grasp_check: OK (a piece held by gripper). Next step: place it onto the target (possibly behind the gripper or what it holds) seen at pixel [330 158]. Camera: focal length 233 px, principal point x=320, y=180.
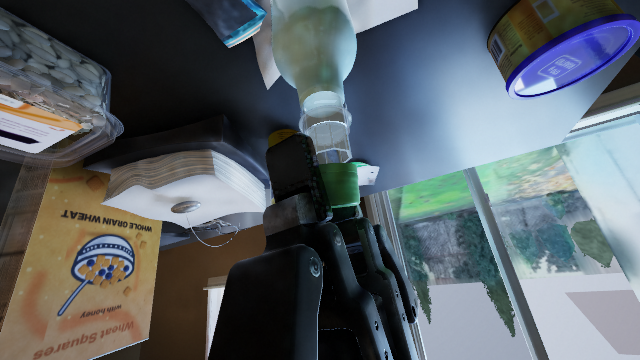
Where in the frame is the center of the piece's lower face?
x=328, y=169

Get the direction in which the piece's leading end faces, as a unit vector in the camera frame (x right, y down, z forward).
[-0.09, -0.98, 0.15]

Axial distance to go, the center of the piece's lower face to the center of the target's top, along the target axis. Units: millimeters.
5.3 mm

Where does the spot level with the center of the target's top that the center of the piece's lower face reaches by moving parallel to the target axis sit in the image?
x=326, y=158

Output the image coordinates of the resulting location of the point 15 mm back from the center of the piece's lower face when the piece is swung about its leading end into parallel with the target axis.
x=332, y=200

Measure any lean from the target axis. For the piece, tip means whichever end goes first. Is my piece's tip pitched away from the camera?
No.

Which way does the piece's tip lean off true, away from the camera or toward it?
Toward

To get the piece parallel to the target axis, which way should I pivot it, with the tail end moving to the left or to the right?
right

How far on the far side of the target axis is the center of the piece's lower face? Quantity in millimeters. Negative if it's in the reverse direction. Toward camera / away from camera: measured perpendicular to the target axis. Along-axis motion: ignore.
-0.4
